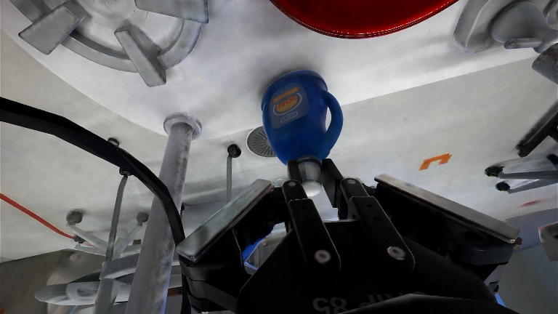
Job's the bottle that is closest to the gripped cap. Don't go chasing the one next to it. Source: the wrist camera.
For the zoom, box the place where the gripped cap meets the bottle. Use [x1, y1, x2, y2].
[260, 110, 360, 210]
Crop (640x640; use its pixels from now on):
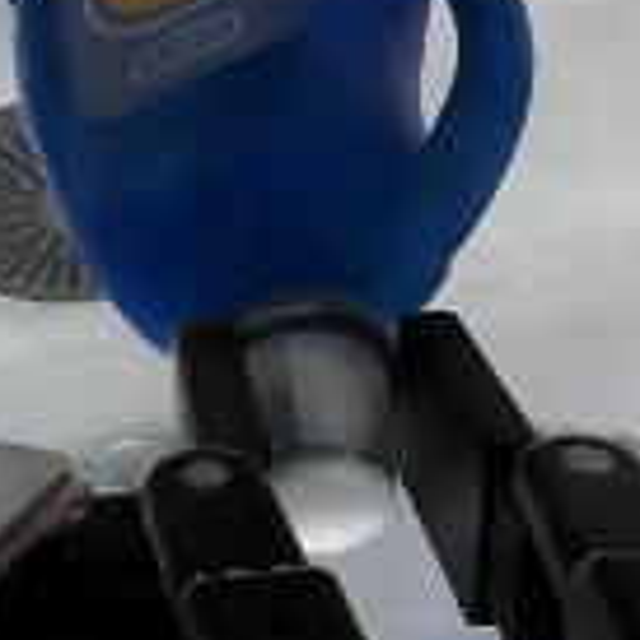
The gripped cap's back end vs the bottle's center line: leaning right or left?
Left
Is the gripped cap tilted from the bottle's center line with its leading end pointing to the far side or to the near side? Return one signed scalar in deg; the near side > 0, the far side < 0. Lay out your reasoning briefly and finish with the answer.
Leading end at (300, 363)
20 mm back along its center line: (314, 480)
If it were straight, that would be at (330, 498)
The difference has a component of 16.7 px to the near side
At about 3.93 px/mm, that's 16.7 / 3.93 = 4.2 mm
Its back end leans asin(4.2 / 20) = 12° that way, so its leading end points to the far side
Final answer: -12
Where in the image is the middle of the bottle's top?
(293, 335)
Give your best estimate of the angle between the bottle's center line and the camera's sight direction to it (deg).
56
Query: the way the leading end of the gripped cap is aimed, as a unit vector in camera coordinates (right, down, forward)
[0.01, -0.67, 0.75]
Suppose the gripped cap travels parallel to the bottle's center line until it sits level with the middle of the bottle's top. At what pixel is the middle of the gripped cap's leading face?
(293, 333)
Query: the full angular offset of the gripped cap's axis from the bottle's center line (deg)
13
